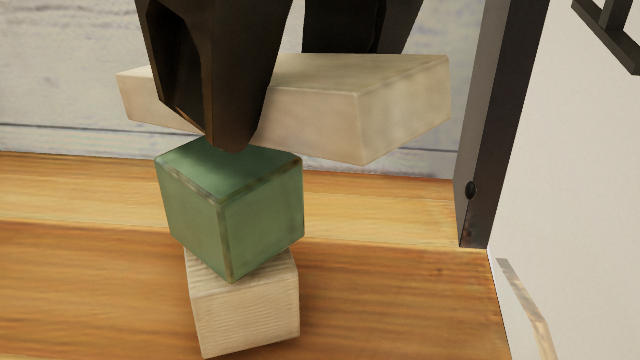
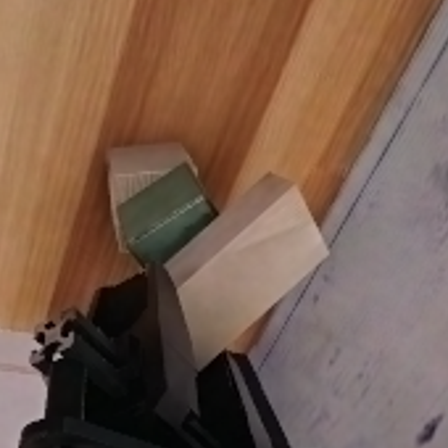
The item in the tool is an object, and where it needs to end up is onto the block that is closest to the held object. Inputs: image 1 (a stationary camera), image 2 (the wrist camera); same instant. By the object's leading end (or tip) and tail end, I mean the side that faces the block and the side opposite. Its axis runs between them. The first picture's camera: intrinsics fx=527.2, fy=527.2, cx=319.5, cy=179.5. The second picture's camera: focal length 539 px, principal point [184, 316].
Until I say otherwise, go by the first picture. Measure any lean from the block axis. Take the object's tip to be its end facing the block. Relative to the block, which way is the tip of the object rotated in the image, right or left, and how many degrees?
Right, 5.8 degrees

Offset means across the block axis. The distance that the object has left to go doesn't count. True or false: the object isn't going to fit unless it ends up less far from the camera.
False

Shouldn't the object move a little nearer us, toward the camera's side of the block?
No

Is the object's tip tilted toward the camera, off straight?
Yes.

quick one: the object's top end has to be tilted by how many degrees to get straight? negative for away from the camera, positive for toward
+14.5°

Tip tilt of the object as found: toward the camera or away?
As found, the tip is tilted 14.5° toward the camera.

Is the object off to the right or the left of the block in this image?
The right
